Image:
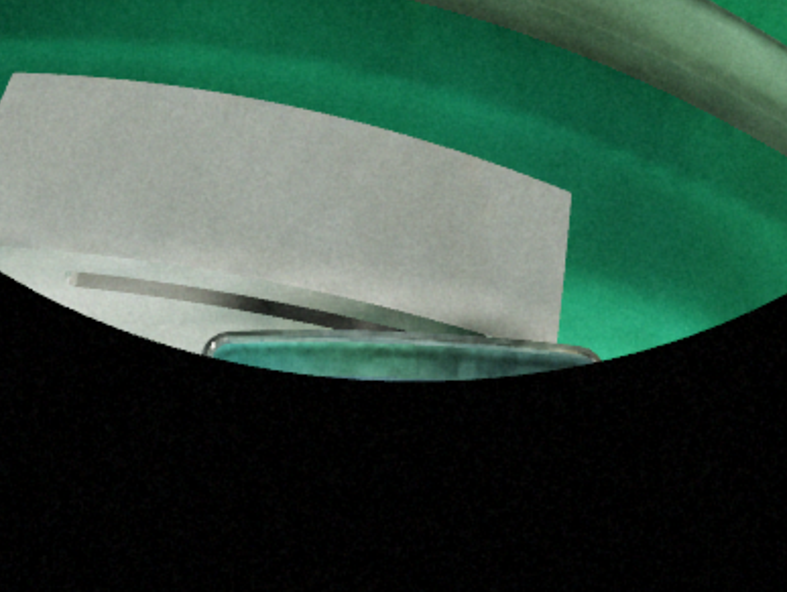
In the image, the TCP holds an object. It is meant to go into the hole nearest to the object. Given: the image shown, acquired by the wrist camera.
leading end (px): (405, 336)
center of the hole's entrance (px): (254, 305)
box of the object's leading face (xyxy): [211, 329, 598, 358]
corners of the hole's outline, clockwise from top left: (64, 270), (443, 340), (429, 352), (68, 286)
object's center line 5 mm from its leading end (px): (404, 359)
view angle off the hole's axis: 66.8°
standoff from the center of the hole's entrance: 5.4 mm
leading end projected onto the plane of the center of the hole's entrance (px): (409, 313)
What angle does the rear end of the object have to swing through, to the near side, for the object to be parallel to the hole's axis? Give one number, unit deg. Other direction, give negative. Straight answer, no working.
0.0
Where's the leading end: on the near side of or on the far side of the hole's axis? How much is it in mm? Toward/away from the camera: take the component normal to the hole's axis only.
9.0 mm to the near side
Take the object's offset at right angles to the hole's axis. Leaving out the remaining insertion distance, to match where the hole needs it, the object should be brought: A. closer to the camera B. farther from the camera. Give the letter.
B
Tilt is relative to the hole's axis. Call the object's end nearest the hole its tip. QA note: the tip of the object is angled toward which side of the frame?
Left
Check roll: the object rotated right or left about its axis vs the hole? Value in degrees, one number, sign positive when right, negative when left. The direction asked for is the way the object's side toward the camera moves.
-16.1
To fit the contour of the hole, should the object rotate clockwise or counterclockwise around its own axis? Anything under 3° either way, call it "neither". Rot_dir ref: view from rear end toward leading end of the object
clockwise
